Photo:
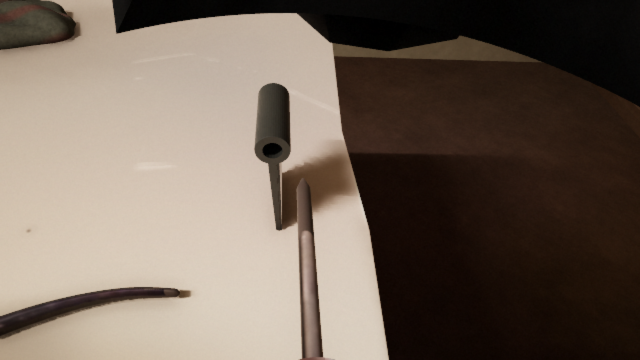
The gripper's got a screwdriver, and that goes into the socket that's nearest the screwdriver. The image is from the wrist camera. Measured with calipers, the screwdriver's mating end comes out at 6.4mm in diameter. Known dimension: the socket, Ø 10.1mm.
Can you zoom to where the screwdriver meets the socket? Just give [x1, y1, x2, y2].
[230, 130, 370, 270]
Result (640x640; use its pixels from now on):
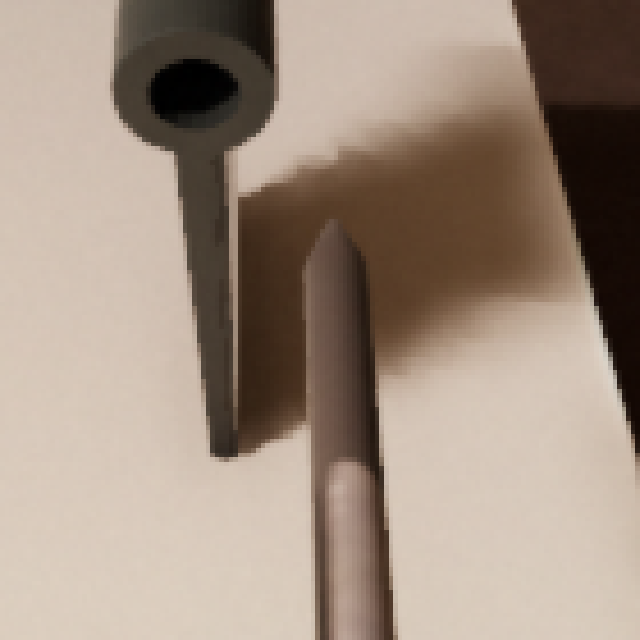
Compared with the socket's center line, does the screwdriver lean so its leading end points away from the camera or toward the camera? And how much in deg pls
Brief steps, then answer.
If it were straight, the screwdriver would be seen about 44° from end-on
It's seen about 36° from end-on
Its back end leans 44 - 36 = 8° toward the camera, so its leading end points away from the camera
Answer: 8° away
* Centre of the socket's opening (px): (194, 95)
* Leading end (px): (333, 225)
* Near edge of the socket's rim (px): (193, 59)
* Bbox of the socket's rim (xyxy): [148, 59, 241, 130]
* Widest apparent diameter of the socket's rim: 93 px
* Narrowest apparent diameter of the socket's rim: 70 px
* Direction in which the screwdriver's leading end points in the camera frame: [-0.06, -0.59, 0.81]
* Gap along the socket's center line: 19.7 mm
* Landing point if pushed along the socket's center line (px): (327, 102)
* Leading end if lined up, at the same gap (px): (191, 219)
